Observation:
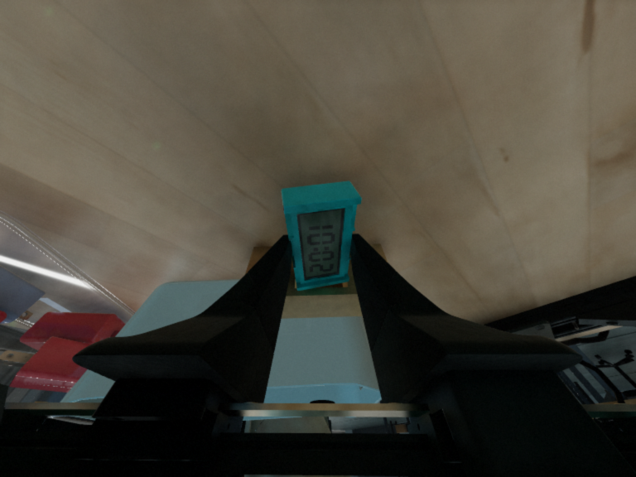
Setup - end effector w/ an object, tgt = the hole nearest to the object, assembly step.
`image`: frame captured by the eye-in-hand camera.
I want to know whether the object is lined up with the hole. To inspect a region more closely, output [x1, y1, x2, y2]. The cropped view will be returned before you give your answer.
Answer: [230, 120, 420, 310]
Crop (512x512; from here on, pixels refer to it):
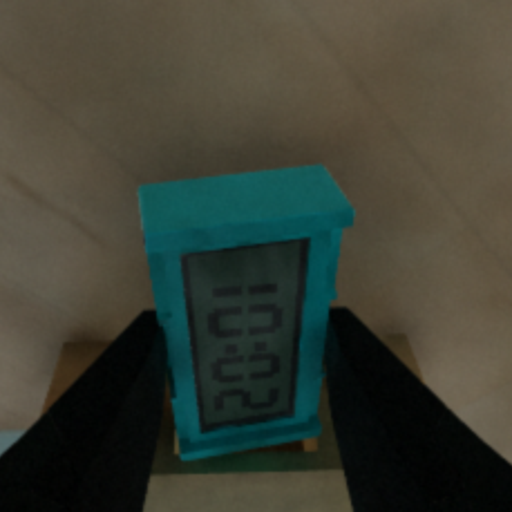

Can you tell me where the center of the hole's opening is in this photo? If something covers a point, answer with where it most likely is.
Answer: (244, 423)

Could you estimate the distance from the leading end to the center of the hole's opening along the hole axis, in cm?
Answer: 0.19 cm

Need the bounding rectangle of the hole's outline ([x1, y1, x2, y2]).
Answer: [173, 395, 318, 454]

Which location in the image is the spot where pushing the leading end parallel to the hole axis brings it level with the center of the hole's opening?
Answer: (245, 426)

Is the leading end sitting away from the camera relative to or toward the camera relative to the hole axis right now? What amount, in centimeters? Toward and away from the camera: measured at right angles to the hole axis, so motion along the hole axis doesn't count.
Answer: toward, 0.09 cm

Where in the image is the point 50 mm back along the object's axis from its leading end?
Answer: (242, 256)

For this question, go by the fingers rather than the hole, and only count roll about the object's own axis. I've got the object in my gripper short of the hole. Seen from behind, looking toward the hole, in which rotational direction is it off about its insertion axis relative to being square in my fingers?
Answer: Counter-clockwise

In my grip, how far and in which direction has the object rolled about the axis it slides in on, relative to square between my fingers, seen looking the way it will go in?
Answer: 12° counterclockwise

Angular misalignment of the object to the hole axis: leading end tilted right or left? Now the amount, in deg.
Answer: right, 1°

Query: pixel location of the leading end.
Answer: (245, 421)

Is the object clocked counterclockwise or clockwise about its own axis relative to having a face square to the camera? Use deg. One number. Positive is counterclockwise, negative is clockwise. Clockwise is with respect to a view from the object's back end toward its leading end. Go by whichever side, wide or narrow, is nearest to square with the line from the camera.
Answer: 11

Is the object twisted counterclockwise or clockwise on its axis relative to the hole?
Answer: counterclockwise

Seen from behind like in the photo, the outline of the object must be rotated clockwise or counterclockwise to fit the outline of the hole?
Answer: clockwise

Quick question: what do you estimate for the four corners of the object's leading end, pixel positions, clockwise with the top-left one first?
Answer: (173, 407), (301, 385), (321, 436), (181, 462)

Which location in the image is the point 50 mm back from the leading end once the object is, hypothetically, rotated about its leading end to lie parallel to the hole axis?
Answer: (247, 251)

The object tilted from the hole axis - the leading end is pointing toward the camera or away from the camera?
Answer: away

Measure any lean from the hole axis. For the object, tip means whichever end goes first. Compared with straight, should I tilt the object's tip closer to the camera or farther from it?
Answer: Closer to the camera.

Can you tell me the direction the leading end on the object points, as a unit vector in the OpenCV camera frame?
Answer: [0.02, 0.73, 0.68]

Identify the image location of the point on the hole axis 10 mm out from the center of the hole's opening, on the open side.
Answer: (245, 397)

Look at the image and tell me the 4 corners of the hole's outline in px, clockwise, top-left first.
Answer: (177, 399), (309, 395), (318, 450), (173, 454)
